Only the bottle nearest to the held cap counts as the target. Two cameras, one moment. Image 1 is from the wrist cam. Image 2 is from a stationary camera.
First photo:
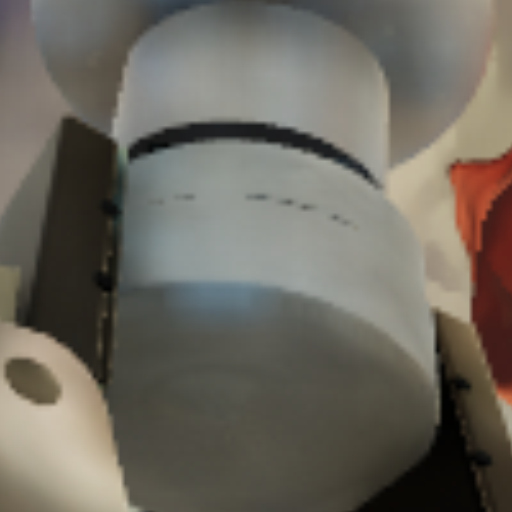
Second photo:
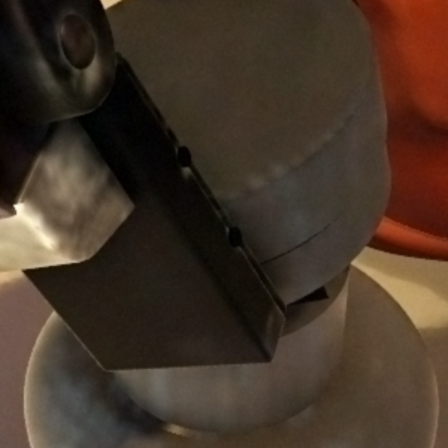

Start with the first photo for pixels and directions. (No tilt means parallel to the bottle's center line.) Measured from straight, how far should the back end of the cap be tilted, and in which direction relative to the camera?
12.2°, away from the camera
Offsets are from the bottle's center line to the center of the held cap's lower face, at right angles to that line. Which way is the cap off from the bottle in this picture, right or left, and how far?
Right, 0.7 mm
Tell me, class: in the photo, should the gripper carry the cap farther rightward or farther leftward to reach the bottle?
It should carry it farther leftward.
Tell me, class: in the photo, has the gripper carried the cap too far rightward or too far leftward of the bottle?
It has carried it too far rightward.
